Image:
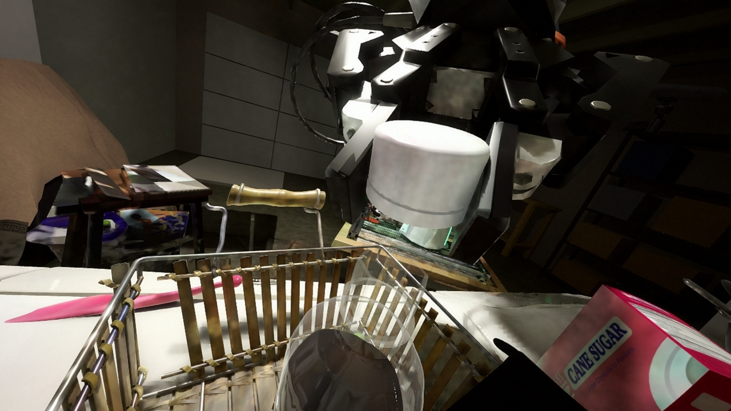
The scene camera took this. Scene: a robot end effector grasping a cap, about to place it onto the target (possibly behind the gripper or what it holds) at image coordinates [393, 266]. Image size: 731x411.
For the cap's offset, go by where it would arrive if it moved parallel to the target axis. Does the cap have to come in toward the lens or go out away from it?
out
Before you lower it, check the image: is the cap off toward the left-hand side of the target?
Yes
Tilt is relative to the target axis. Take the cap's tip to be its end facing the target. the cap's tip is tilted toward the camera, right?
no
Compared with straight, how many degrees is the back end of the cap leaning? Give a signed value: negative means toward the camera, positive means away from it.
-17°
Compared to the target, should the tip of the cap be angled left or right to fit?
Left.
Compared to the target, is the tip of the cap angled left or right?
Right.
